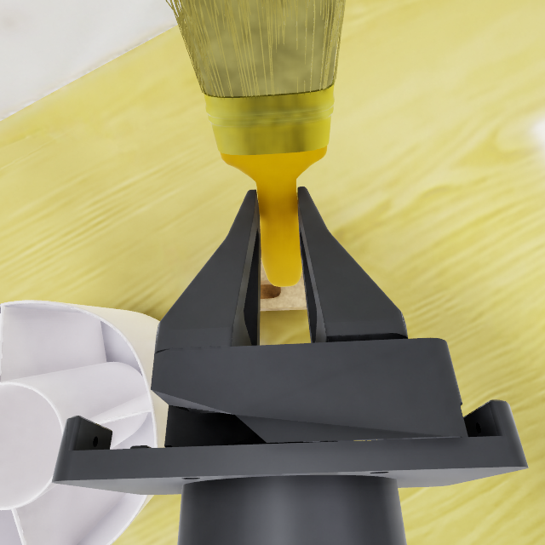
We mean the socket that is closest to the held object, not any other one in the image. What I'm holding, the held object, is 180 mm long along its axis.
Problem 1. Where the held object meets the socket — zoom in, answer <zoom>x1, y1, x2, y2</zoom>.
<zoom>210, 180, 360, 330</zoom>
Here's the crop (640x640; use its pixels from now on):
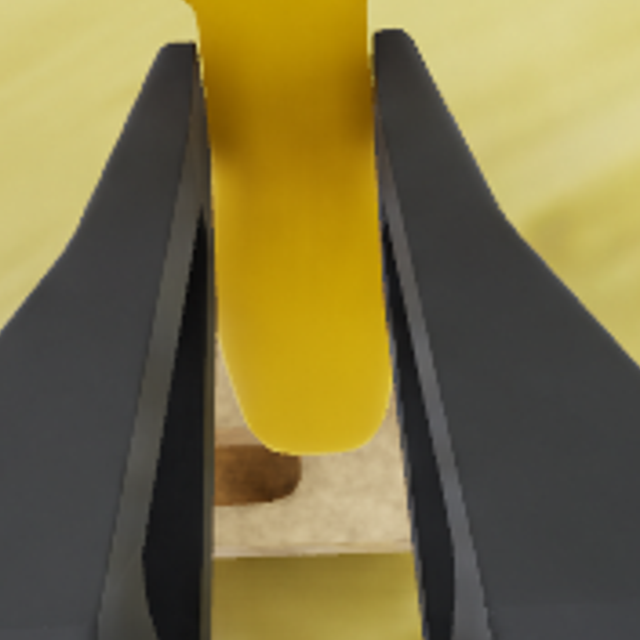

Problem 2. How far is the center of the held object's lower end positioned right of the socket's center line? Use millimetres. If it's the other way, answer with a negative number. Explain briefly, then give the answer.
Lower end at (317, 439), socket at (226, 466)
Gap along the axis ≈ 23.2 mm
Pushed straight in, it lands at (319, 456)
Its miss has a component of 92.9 px right
Scale that way ≈ 6.66 px/mm
Offset = 92.9 / 6.66 = 13.9 mm
=> 13.9

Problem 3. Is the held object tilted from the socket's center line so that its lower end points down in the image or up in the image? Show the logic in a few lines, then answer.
Lower end at (317, 439)
50 mm back along its center line: (302, 259)
If it were straight, that would be at (314, 387)
The difference has a component of 132.0 px up in the image
At about 8.92 px/mm, that's 132.0 / 8.92 = 14.8 mm
Its rear end leans asin(14.8 / 50) = 17° that way, so its lower end points down in the image
=> down

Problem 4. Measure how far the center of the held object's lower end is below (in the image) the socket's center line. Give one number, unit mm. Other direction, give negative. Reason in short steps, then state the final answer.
Lower end at (317, 439), socket at (226, 466)
Gap along the axis ≈ 23.2 mm
Pushed straight in, it lands at (319, 456)
Its miss has a component of 10.3 px up in the image
Scale that way ≈ 6.6 px/mm
Offset = 10.3 / 6.6 = 1.6 mm
=> -1.6

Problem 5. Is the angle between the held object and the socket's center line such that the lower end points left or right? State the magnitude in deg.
right, 1°
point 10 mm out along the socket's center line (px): (222, 460)
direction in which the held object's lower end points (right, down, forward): [0.06, 0.42, 0.90]
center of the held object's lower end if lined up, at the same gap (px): (216, 450)
